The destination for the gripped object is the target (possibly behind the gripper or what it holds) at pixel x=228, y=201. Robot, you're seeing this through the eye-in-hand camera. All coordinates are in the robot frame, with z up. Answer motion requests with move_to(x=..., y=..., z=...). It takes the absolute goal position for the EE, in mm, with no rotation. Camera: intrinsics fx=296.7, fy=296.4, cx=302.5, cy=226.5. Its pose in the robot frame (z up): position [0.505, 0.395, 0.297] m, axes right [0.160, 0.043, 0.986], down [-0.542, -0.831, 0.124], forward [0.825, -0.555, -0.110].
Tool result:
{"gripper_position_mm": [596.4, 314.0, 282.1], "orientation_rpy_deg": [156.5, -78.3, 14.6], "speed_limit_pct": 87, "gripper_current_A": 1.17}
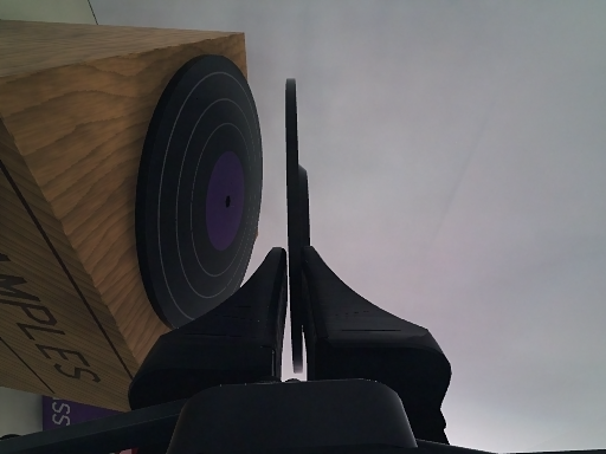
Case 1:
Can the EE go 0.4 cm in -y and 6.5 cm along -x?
move_to(x=531.4, y=310.0, z=282.1)
